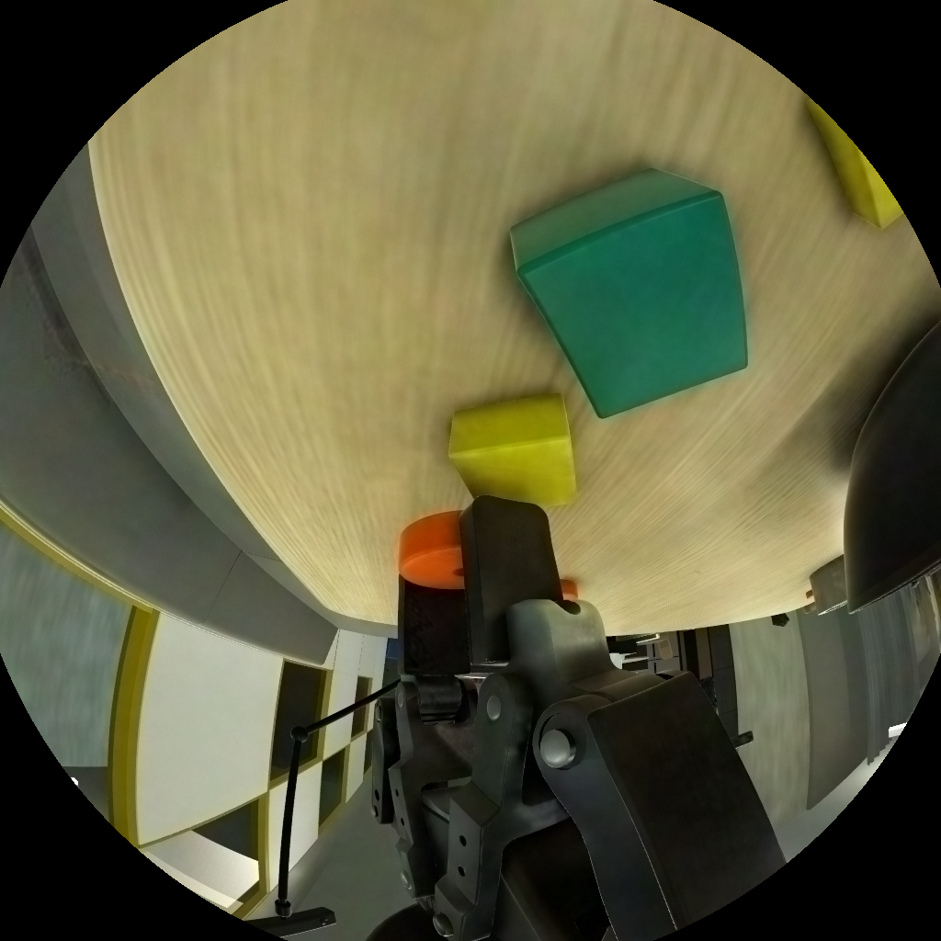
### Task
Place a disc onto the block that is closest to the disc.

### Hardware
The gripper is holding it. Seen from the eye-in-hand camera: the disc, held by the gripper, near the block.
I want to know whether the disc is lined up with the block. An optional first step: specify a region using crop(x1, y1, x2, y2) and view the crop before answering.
crop(190, 280, 570, 660)
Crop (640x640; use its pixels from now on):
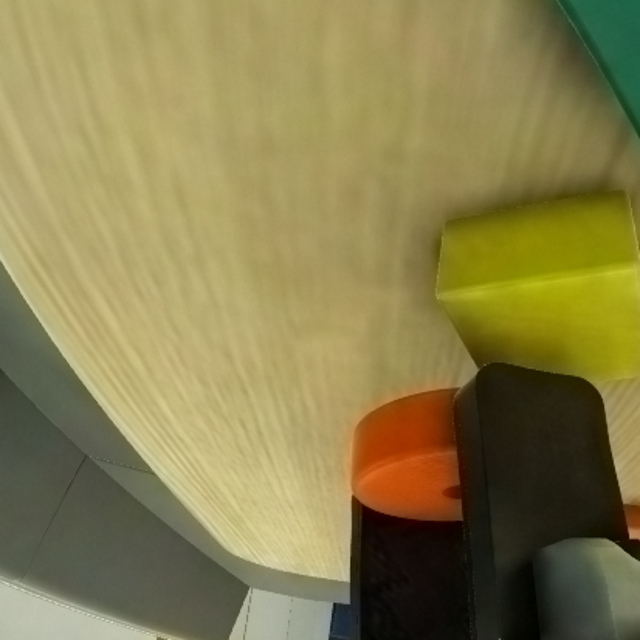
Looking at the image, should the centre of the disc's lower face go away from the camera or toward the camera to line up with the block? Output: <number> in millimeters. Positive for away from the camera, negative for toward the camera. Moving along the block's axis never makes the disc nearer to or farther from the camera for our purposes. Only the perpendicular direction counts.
-12.3
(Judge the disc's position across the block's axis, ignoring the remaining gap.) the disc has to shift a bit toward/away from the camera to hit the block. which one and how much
toward, 12.3 mm
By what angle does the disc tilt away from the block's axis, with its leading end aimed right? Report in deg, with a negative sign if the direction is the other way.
-7
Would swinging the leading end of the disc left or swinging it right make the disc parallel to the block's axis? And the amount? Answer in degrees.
right, 7°
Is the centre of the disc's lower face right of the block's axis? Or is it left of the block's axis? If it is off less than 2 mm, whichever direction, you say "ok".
left
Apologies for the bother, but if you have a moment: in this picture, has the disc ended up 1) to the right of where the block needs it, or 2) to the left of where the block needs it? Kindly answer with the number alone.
2
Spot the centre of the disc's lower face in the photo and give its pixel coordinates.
(460, 435)
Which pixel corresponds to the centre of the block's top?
(554, 340)
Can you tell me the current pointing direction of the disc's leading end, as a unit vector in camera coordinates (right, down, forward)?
[-0.07, -0.82, 0.57]
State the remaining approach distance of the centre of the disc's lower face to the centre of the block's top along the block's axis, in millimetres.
11.6 mm
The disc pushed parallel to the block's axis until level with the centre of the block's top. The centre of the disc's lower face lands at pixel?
(464, 377)
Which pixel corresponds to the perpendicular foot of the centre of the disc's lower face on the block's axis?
(556, 404)
